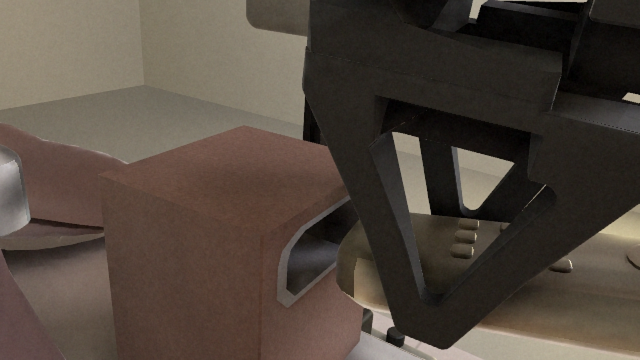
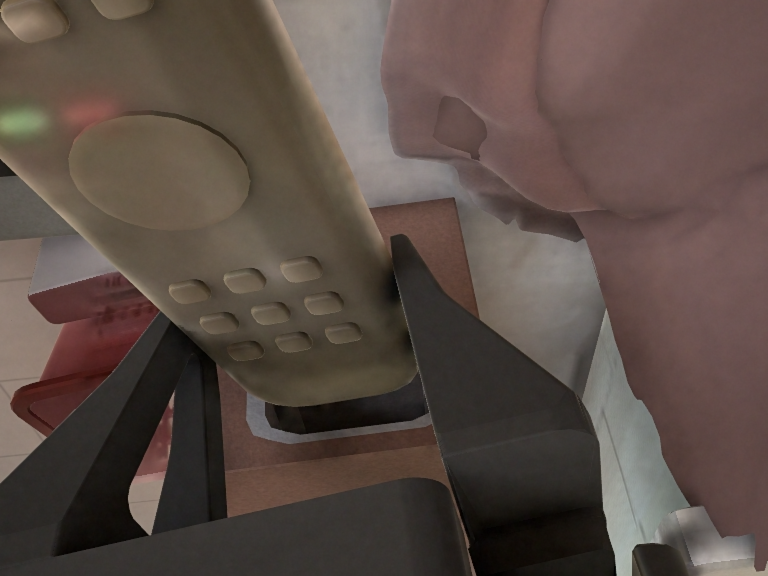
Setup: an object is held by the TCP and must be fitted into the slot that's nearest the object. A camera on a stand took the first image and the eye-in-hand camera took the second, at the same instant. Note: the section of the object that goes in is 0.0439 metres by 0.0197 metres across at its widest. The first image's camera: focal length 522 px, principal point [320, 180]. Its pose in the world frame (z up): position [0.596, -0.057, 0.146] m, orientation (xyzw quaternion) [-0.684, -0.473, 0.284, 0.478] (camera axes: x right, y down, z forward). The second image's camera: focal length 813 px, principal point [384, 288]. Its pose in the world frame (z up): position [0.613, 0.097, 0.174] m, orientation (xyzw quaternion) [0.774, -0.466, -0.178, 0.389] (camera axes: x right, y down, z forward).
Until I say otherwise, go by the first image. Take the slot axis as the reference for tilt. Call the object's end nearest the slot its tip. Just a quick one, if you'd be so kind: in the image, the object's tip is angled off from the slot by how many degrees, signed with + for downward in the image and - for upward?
+11°

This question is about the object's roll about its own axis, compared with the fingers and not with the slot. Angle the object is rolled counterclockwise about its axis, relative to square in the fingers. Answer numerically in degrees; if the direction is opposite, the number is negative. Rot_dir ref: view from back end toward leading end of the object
-7

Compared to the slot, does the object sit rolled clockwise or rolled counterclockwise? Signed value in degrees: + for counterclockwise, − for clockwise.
-4

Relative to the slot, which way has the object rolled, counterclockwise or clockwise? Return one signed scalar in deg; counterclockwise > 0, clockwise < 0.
-4

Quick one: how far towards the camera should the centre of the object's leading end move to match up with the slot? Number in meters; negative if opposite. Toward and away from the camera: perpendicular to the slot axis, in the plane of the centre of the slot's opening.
0.0004

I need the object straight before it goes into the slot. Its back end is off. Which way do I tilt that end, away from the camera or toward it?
Toward the camera.

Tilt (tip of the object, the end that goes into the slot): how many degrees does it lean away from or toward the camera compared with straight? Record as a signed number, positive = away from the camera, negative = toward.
-6°
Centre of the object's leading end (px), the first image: [346, 248]
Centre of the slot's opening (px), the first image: [326, 242]
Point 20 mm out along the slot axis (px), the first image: [383, 262]
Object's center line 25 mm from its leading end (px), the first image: [426, 259]
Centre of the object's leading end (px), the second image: [348, 377]
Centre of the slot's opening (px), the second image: [353, 391]
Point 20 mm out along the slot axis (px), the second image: [343, 345]
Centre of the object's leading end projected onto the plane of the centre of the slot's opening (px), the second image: [351, 392]
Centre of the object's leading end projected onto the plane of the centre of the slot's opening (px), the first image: [327, 241]

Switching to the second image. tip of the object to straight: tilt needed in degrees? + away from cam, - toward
-4°

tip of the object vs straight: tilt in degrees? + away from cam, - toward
+4°
